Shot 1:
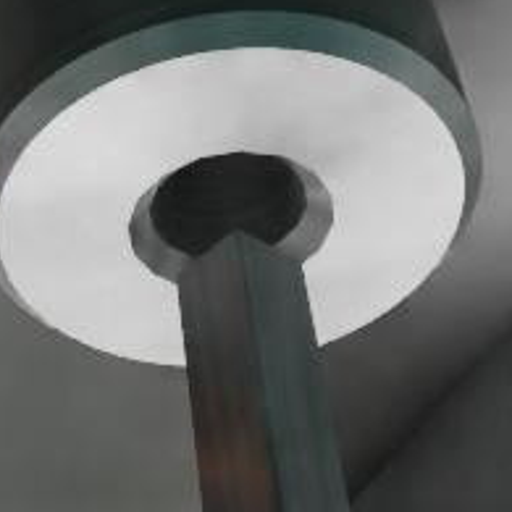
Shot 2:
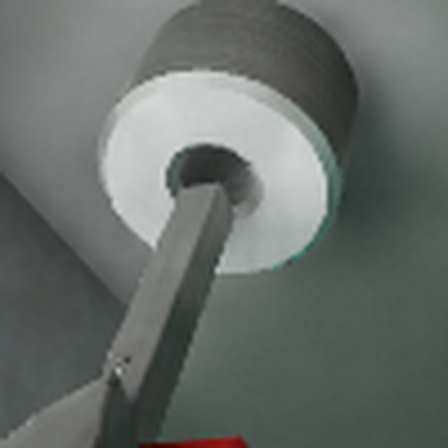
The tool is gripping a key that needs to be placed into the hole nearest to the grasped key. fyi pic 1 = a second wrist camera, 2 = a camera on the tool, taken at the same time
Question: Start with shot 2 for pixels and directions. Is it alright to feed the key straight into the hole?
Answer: Yes. It's lined up and straight, so push it straight in.
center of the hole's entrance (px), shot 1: (231, 224)
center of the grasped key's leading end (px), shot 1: (238, 267)
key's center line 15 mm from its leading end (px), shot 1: (261, 420)
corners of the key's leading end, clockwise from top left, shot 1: (170, 274), (235, 222), (306, 259), (240, 308)
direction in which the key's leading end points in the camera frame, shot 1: [-0.07, -0.71, 0.70]
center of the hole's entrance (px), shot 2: (213, 184)
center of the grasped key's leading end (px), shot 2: (208, 202)
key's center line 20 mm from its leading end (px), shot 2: (178, 279)
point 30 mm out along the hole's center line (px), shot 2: (169, 301)
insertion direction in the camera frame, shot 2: [0.22, -0.49, 0.84]
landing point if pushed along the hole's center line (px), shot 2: (215, 184)
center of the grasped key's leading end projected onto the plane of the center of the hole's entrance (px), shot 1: (230, 222)
